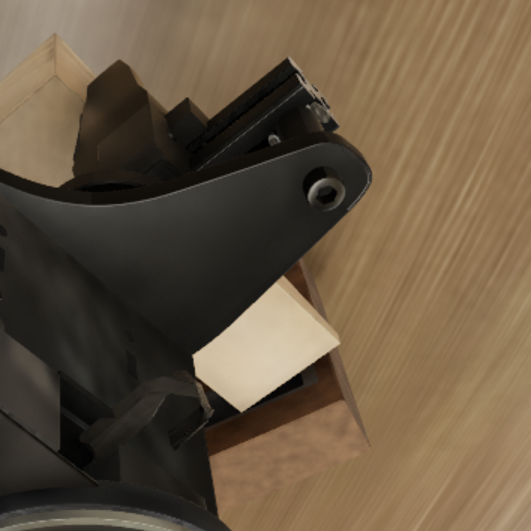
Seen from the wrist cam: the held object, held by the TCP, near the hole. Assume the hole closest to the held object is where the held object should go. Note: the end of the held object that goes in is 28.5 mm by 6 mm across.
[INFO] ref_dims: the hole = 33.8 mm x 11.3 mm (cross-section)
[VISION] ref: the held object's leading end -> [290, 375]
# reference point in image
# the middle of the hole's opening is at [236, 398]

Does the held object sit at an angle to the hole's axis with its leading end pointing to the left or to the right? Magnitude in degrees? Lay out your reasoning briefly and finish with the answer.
Leading end at [290, 375]
50 mm back along its center line: [144, 237]
If it were straight, that would be at [193, 209]
The difference has a component of 55.9 px to the left
At about 4.96 px/mm, that's 55.9 / 4.96 = 11.3 mm
Its back end leans asin(11.3 / 50) = 13° that way, so its leading end points to the right
Answer: right, 13°
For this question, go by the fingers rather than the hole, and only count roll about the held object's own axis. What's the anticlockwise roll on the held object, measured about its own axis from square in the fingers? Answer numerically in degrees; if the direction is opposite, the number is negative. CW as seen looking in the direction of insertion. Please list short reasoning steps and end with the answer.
Across its leading end, its midline runs from [241, 408] to [341, 340]
Square in the fingers, that would run from [241, 408] to [341, 340]
So it's rolled about 0°
Answer: 0
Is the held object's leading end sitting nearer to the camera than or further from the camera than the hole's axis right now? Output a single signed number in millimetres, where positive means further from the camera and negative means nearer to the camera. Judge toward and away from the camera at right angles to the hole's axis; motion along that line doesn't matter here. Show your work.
Leading end at [290, 375], hole at [236, 398]
Gap along the axis ≈ 7.1 mm
Pushed straight in, it lands at [302, 395]
Its miss has a component of 32.7 px nearer to the camera
Scale that way ≈ 2.73 px/mm
Offset = 32.7 / 2.73 = 12.0 mm
Answer: -12.0
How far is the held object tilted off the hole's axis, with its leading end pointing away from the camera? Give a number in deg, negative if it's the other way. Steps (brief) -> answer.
If it were straight, the held object would be seen about 50° from end-on
It's seen about 55° from end-on
Its back end leans 55 - 50 = 5° further from the camera, so its leading end points nearer to the camera
Answer: -5
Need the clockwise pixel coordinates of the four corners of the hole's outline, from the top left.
[172, 409], [295, 355], [304, 385], [175, 440]
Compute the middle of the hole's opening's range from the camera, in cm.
24.0 cm
